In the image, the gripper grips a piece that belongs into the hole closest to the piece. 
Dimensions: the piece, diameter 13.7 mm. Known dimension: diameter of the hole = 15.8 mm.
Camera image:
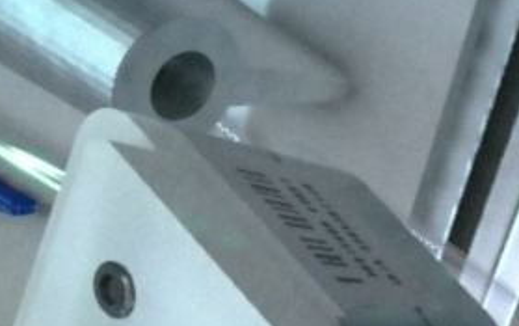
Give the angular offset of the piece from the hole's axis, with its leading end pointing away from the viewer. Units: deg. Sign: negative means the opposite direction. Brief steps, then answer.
If it were straight, the piece would be seen about 66° from end-on
It's seen about 67° from end-on
Its back end leans 67 - 66 = 1° away from the viewer, so its leading end points toward the viewer
Answer: -1

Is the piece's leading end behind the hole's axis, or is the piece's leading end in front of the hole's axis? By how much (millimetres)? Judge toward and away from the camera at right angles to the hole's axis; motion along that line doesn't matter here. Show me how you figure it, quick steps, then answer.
Leading end at (285, 162), hole at (184, 86)
Gap along the axis ≈ 20.4 mm
Pushed straight in, it lands at (184, 99)
Its miss has a component of 7.3 px away from the viewer
Scale that way ≈ 3.57 px/mm
Offset = 7.3 / 3.57 = 2.0 mm
Answer: Behind, 2.0 mm

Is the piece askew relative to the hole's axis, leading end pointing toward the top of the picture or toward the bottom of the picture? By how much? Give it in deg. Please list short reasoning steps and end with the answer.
Leading end at (285, 162)
50 mm back along its center line: (486, 303)
If it were straight, that would be at (493, 293)
The difference has a component of 11.5 px toward the bottom of the picture
At about 4.01 px/mm, that's 11.5 / 4.01 = 2.9 mm
Its back end leans asin(2.9 / 50) = 3° that way, so its leading end points toward the top of the picture
Answer: Up, 3°

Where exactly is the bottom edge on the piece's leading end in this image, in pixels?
(265, 187)

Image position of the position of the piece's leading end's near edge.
(270, 153)

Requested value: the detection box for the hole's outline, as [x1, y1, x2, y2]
[150, 50, 215, 120]

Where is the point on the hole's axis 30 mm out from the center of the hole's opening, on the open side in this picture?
(331, 179)

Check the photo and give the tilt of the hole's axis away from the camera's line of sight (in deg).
60°
